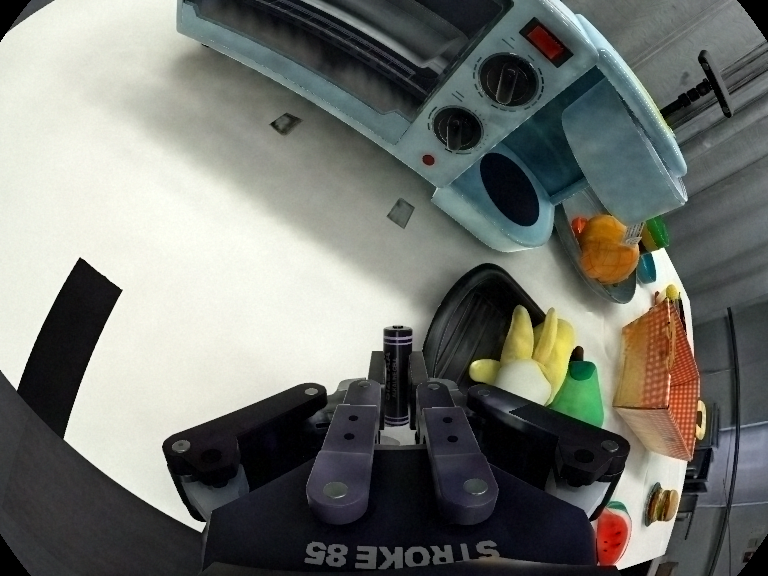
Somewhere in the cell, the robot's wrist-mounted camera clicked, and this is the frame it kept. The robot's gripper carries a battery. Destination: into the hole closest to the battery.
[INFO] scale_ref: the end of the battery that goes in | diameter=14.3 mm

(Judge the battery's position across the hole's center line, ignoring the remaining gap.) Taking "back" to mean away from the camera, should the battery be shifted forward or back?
forward
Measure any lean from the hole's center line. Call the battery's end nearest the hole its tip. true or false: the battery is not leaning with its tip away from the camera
false
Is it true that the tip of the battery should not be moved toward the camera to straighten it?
No
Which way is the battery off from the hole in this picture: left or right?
right
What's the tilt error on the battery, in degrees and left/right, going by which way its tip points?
10.8° right
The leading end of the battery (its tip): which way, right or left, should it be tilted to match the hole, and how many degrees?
Left, 10.8°
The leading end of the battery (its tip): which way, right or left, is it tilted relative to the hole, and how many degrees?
Right, 10.8°
